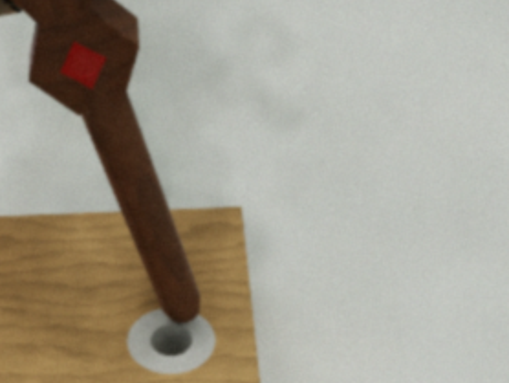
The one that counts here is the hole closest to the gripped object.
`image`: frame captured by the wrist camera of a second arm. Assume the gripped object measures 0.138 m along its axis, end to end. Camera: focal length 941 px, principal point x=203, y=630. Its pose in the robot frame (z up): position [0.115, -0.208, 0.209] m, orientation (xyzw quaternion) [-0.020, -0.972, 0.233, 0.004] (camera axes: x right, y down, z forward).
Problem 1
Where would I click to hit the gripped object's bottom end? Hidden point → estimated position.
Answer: x=184, y=311
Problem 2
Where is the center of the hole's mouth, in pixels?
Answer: x=171, y=340
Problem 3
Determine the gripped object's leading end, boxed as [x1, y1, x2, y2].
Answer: [168, 298, 201, 325]
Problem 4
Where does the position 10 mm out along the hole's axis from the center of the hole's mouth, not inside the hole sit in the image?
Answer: x=170, y=312
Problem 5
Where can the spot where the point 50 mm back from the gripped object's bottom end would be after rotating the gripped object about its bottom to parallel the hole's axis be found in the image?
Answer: x=180, y=144
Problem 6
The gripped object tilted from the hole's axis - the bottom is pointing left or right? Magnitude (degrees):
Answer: right, 15 degrees
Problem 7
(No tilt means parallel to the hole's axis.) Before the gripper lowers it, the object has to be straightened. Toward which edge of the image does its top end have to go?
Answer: Right
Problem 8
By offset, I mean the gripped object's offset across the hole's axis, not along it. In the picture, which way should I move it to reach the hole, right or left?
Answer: left
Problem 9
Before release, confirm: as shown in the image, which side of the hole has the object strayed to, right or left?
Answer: Right
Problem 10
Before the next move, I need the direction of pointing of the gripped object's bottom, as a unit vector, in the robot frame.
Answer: [-0.26, 0.00, -0.97]
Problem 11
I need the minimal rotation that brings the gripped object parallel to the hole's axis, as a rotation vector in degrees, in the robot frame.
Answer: [0, -15, 0]
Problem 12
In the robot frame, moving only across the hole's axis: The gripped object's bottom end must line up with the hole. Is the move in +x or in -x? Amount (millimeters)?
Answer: +x, 4.0 mm
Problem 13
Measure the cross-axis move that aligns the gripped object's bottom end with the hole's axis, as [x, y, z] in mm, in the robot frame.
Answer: [4.0, 6.7, 0.0]
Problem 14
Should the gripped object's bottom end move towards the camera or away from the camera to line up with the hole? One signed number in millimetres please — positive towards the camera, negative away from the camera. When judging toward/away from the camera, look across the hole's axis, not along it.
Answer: +6.7
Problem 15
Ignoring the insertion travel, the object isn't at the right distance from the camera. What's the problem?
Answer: It's too far from the camera.
